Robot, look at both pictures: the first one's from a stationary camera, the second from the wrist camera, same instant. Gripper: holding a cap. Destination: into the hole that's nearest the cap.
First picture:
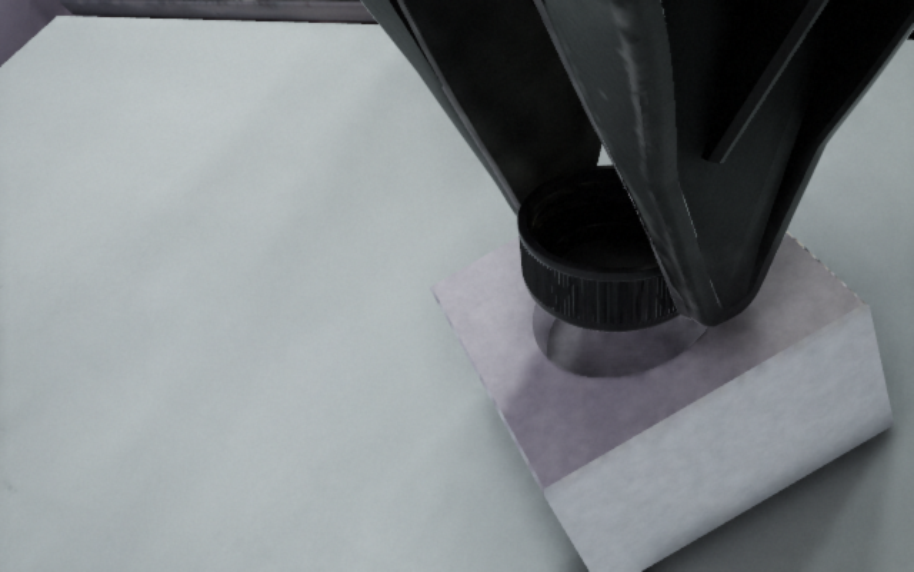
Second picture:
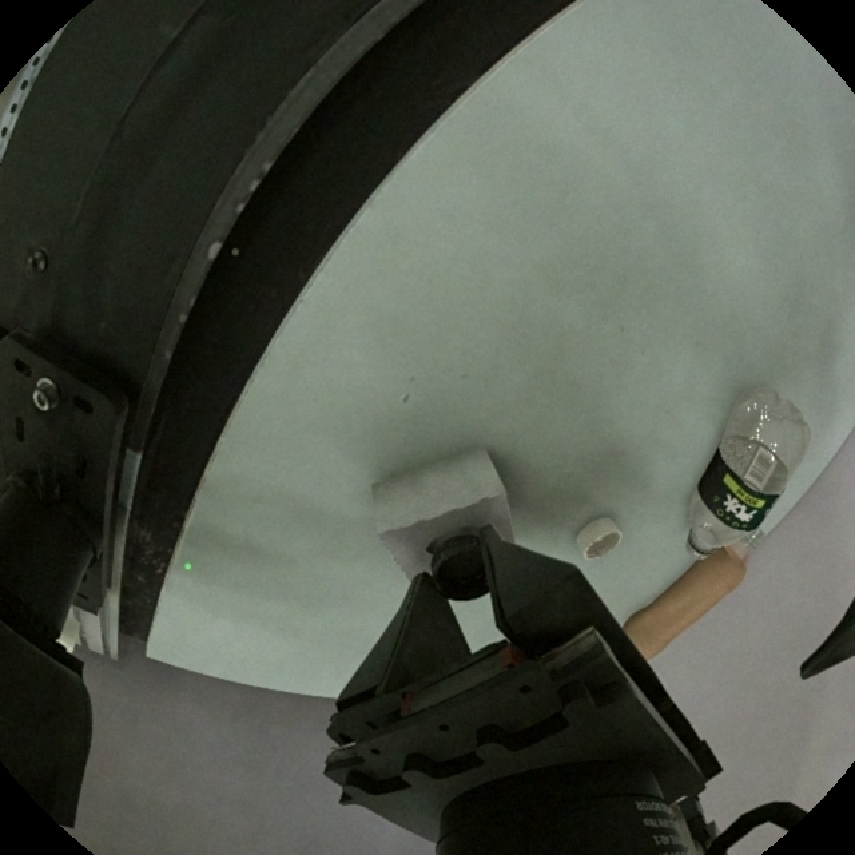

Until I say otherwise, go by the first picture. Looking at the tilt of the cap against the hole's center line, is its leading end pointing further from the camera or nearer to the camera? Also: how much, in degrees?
nearer, 4°
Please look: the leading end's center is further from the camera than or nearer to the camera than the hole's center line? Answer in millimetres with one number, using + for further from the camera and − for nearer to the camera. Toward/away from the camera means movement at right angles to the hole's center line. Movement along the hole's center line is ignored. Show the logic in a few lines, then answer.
The first picture: leading end at [614, 279], hole at [624, 300]
The second picture: leading end at [462, 558], hole at [459, 549]
Let g be the gap along the axis, d the offset away from the first picture's camera, and s the offset to the right in the first picture
s ≈ -0.2 mm
In the first picture it looks 3.8 mm out along the axis: 0.71 g + 0.7 d = 3.8
In the second picture it looks 0.1 mm across the axis (right is positive): -0.99 d + 0.15 s = 0.1
Solving: g = 5.5 mm, d = -0.1 mm
=> -0.1
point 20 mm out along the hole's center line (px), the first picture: [588, 214]
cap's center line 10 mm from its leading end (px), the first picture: [614, 228]
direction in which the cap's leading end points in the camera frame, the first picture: [0.08, 0.79, 0.60]
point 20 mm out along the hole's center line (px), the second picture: [471, 585]
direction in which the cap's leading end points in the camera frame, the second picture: [-0.09, -0.30, 0.95]
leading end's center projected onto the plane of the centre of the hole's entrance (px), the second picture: [459, 549]
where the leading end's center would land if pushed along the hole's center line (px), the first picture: [623, 301]
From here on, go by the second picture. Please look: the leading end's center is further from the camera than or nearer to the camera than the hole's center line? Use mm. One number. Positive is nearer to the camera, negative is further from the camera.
-0.2
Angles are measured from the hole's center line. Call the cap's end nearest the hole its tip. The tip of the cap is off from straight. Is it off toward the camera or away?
away
